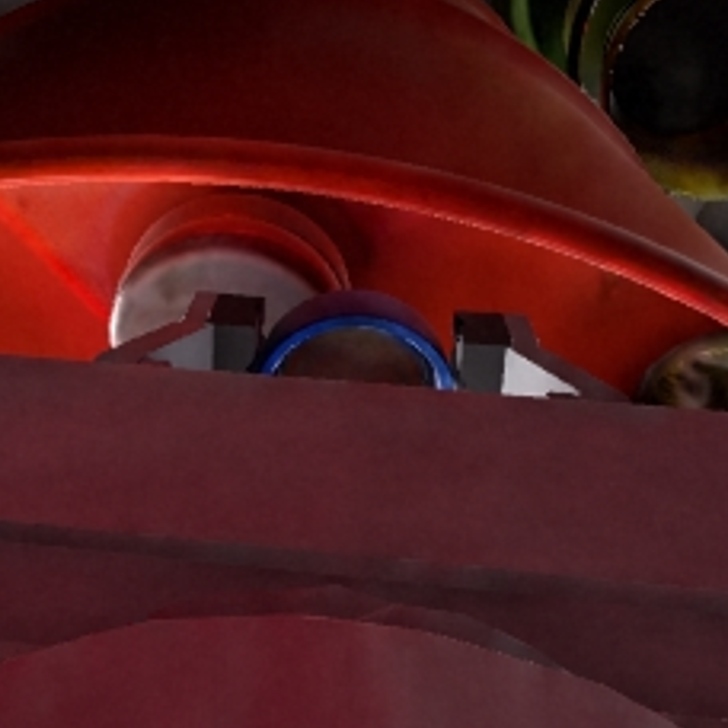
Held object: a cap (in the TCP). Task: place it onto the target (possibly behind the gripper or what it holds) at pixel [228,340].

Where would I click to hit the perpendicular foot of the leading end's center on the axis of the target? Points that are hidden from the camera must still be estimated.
[224, 367]

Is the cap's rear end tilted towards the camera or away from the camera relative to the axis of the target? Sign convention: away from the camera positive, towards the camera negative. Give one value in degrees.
0

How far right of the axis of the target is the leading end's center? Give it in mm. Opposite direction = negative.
27.1

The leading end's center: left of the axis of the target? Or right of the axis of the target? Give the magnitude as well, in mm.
right, 27.1 mm

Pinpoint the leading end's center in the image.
[351, 370]

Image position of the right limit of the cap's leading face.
[445, 374]

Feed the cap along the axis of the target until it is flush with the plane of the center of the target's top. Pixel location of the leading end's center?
[349, 343]
